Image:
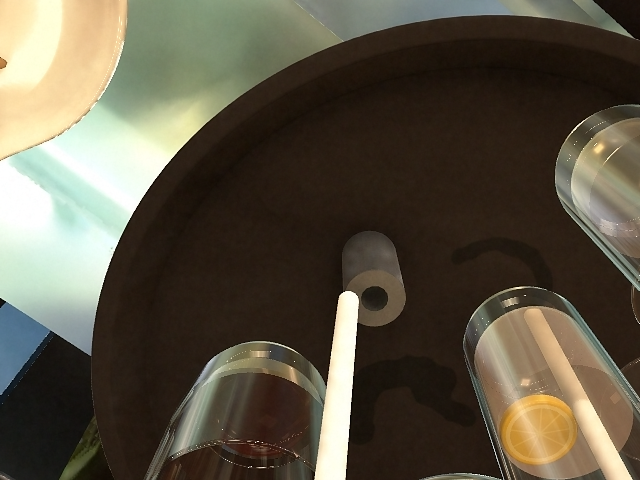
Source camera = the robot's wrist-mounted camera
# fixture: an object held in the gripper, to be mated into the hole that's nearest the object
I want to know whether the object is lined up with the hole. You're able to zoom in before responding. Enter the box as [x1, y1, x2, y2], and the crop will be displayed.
[280, 220, 420, 360]
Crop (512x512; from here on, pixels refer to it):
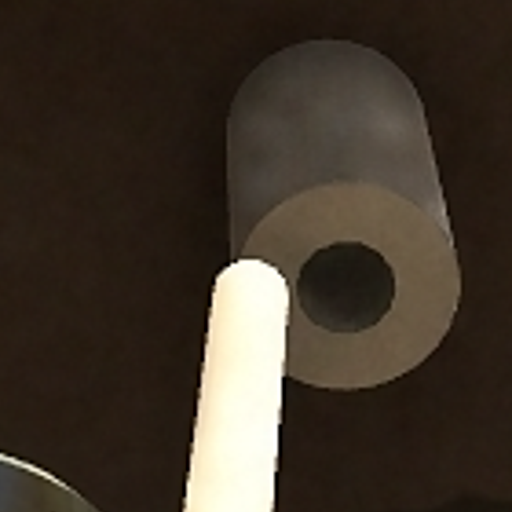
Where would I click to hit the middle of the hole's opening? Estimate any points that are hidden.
(345, 288)
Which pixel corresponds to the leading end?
(250, 293)
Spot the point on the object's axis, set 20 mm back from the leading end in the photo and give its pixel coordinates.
(241, 381)
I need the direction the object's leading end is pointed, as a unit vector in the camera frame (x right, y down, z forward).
[0.08, -0.37, 0.93]
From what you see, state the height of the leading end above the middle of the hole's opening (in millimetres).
8.2
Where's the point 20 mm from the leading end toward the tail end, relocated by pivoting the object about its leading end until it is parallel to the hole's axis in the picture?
(254, 375)
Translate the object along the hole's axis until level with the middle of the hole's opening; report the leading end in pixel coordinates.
(249, 263)
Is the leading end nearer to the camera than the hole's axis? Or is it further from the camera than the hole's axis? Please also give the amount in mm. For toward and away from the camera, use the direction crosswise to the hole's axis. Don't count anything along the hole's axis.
3.9 mm nearer
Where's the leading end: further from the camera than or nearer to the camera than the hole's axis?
nearer
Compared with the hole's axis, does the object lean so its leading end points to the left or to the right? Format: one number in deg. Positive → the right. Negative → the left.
3.9
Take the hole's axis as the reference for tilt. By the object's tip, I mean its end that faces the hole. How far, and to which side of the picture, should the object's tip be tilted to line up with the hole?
3.9° to the left
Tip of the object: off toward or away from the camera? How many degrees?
Toward, 1.6°
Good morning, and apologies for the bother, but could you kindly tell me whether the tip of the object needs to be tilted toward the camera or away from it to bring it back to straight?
Away
